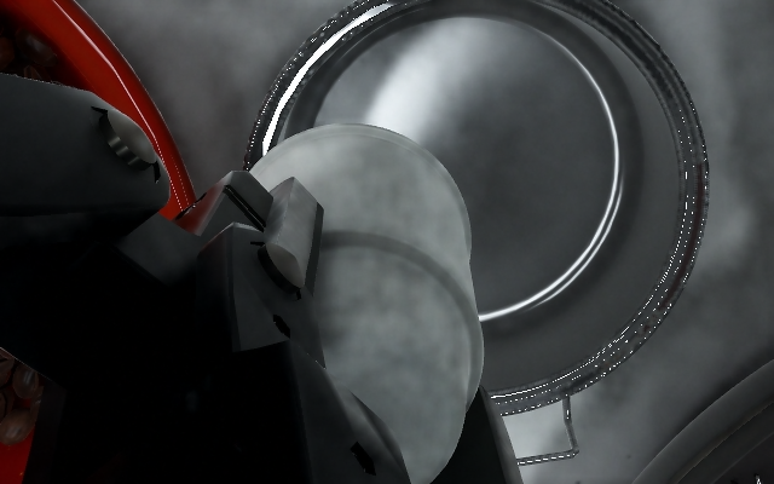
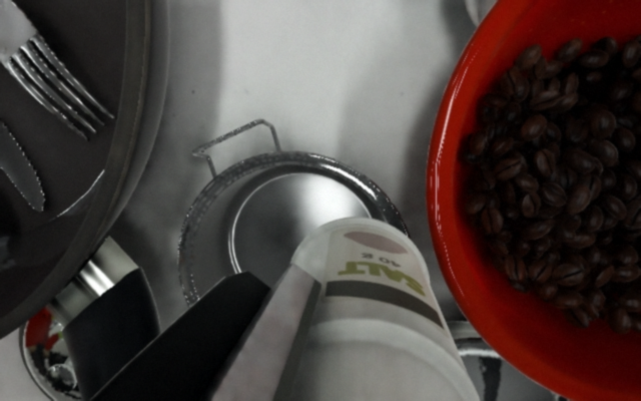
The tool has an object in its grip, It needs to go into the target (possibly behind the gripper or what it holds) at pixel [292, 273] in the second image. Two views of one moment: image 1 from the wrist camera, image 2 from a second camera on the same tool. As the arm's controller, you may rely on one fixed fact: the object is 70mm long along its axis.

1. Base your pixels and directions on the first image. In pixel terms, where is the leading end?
(349, 242)

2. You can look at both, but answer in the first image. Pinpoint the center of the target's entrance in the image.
(476, 210)

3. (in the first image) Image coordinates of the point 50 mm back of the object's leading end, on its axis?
(348, 357)

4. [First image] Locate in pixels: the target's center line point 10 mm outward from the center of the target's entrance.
(481, 224)

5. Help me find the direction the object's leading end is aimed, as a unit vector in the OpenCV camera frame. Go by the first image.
[-0.04, -0.32, 0.95]

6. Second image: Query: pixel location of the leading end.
(356, 283)

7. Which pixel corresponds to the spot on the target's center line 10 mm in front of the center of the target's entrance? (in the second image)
(287, 284)

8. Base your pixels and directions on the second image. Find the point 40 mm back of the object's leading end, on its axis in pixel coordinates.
(359, 375)

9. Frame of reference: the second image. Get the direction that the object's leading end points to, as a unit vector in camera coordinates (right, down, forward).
[0.11, -0.17, 0.98]

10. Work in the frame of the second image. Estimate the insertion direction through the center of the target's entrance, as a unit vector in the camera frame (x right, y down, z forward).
[0.09, -0.18, 0.98]

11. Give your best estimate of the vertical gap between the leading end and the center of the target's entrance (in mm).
20.3 mm

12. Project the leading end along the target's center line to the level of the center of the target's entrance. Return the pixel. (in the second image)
(354, 260)

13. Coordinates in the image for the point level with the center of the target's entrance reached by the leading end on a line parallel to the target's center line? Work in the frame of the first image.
(350, 212)

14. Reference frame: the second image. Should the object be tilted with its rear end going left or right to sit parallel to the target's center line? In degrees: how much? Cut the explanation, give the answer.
right, 1 degree

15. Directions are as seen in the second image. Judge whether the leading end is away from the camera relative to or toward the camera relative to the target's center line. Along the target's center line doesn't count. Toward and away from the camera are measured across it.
toward

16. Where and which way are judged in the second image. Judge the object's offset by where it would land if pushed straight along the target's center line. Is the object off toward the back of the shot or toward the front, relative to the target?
Toward the front

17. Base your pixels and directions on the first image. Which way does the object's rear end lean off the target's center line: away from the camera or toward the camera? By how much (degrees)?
away, 1 degree
